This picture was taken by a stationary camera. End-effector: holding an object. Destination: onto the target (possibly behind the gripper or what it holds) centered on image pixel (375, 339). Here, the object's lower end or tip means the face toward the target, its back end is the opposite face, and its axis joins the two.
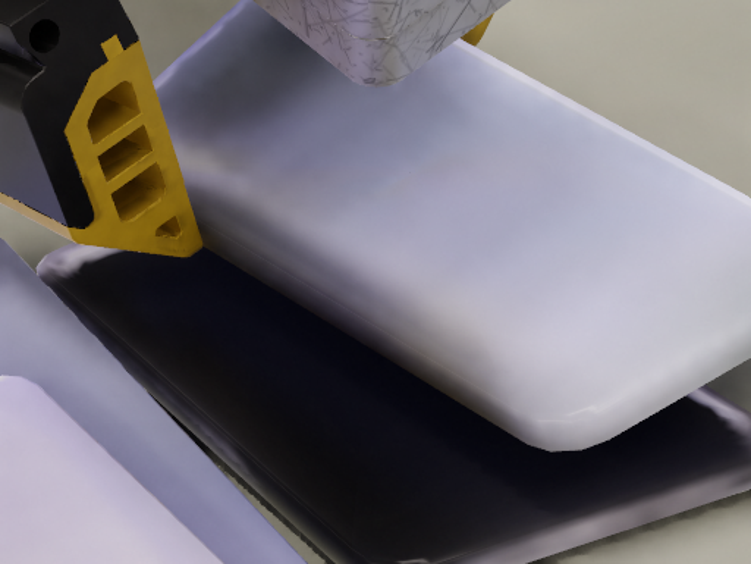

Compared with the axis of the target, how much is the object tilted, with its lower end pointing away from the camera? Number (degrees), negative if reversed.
4.3

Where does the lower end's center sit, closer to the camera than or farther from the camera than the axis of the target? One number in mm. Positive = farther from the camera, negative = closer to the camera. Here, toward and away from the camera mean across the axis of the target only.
13.7

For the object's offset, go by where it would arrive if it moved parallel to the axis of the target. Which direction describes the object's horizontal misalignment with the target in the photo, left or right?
Right

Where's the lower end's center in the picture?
[412, 211]

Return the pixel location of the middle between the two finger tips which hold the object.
[319, 146]

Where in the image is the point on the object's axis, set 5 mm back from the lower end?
[405, 191]

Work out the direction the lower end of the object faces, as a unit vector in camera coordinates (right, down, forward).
[0.28, 0.75, 0.61]

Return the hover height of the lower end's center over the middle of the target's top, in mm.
19.0 mm

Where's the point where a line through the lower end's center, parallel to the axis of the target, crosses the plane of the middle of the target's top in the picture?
[423, 292]
